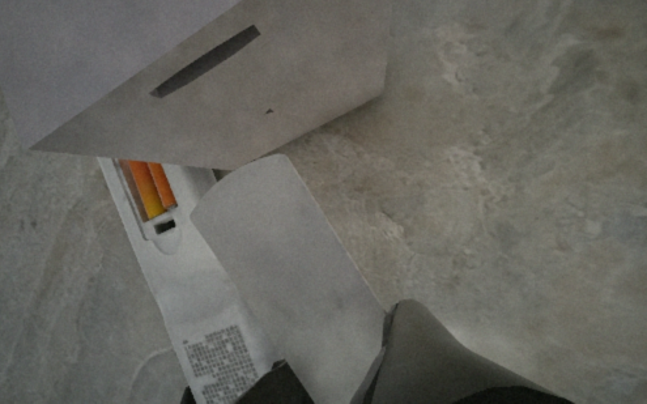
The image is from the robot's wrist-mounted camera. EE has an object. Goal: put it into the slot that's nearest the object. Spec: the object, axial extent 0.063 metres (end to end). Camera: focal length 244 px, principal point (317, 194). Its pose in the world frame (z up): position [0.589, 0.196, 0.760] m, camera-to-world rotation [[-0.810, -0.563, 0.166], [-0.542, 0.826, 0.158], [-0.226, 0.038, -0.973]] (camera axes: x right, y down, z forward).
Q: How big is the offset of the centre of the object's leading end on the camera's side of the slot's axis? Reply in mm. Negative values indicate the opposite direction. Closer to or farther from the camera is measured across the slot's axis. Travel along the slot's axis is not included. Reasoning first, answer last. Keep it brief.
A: Leading end at (228, 175), slot at (203, 65)
Gap along the axis ≈ 22.5 mm
Pushed straight in, it lands at (187, 76)
Its miss has a component of 7.5 px away from the camera
Scale that way ≈ 3.39 px/mm
Offset = 7.5 / 3.39 = 2.2 mm
Final answer: -2.2
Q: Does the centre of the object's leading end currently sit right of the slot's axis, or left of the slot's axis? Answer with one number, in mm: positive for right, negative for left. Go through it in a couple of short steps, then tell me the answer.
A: Leading end at (228, 175), slot at (203, 65)
Gap along the axis ≈ 22.5 mm
Pushed straight in, it lands at (187, 76)
Its miss has a component of 18.8 px left
Scale that way ≈ 5.15 px/mm
Offset = 18.8 / 5.15 = 3.7 mm
Final answer: -3.7
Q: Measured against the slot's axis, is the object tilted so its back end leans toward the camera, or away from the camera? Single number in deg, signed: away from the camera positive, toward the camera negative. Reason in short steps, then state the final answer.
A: If it were straight, the object would be seen about 75° from end-on
It's seen about 79° from end-on
Its back end leans 79 - 75 = 4° away from the camera, so its leading end points toward the camera
Final answer: +4
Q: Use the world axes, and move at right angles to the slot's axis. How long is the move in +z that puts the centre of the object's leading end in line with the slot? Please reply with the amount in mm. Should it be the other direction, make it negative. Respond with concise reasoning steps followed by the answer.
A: Move right ≈ 3.7 mm, along [-0.47, -0.74, -0.47]
Move away from the camera ≈ -2.2 mm, along [0.25, 0.40, -0.88]
z: 3.7 × -0.47 + -2.2 × -0.88 = 0.2 mm
Final answer: +0.2
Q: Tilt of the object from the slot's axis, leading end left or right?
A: left
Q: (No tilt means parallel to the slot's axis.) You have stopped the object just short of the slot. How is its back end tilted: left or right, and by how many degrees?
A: Right, 11°
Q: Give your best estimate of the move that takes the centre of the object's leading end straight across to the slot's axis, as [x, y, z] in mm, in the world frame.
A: [-2.3, -3.6, 0.2]
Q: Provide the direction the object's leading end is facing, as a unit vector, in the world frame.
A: [0.90, -0.41, 0.15]
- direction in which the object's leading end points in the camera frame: [-0.54, -0.84, -0.06]
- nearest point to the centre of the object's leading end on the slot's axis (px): (244, 166)
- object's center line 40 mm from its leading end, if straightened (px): (305, 365)
